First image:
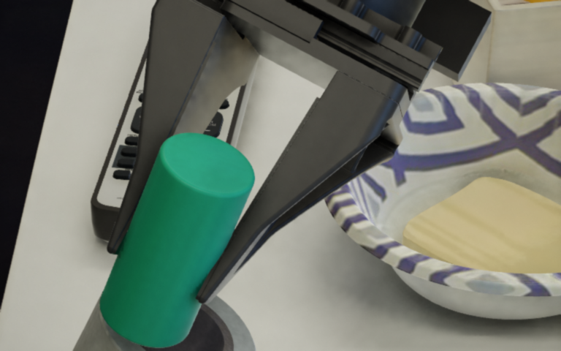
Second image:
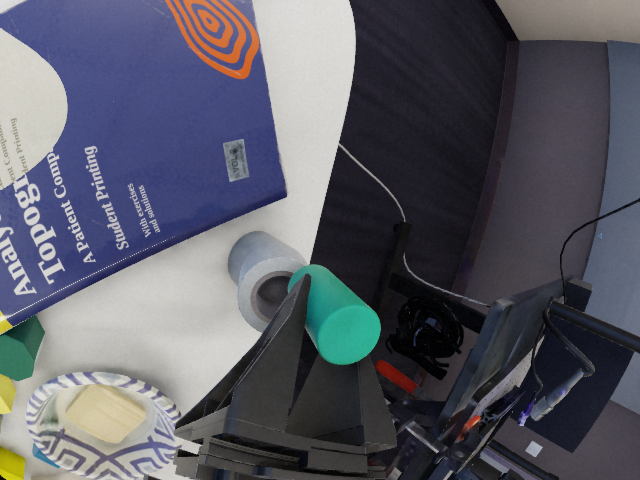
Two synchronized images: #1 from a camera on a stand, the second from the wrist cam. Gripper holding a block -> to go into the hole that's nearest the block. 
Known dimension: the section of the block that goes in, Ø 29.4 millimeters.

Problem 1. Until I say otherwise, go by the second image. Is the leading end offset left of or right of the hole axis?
right
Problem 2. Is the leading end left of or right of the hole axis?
right
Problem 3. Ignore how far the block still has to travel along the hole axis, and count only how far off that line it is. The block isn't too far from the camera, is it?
No, it isn't.
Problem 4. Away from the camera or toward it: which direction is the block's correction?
Away from the camera.
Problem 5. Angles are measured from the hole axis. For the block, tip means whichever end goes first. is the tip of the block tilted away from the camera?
no
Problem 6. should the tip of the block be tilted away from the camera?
yes
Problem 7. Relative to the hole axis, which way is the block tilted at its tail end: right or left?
right
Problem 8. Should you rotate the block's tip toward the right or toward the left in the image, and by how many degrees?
Toward the right, 4°
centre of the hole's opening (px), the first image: (179, 329)
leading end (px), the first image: (144, 316)
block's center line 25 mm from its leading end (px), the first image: (169, 255)
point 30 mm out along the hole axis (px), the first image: (216, 260)
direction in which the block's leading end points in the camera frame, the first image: [-0.34, 0.76, 0.55]
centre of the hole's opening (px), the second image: (280, 299)
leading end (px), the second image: (311, 287)
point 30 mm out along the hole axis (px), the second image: (285, 319)
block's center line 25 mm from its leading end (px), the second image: (324, 303)
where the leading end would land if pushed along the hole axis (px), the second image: (308, 281)
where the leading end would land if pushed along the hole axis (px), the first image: (131, 341)
